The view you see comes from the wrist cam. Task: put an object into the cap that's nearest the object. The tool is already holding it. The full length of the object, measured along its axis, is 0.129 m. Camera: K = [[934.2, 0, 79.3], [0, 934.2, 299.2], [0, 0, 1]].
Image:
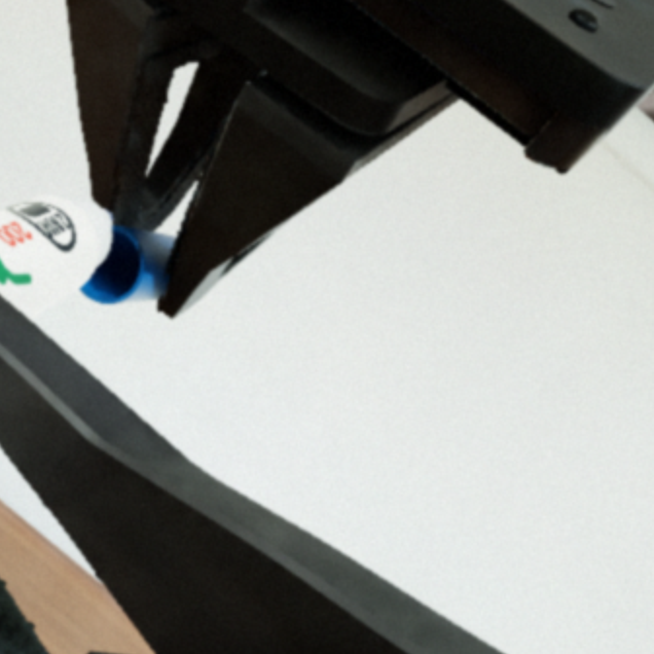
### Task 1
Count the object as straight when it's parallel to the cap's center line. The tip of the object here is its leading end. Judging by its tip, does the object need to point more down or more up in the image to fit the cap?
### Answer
down
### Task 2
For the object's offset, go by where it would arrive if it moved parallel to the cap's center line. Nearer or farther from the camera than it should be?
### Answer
nearer
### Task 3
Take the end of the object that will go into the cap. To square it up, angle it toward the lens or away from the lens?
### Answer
Toward the lens
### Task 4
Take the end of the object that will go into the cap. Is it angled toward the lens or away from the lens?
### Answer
Away from the lens
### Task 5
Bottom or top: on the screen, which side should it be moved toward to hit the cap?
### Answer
bottom
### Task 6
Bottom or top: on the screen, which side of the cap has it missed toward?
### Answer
top
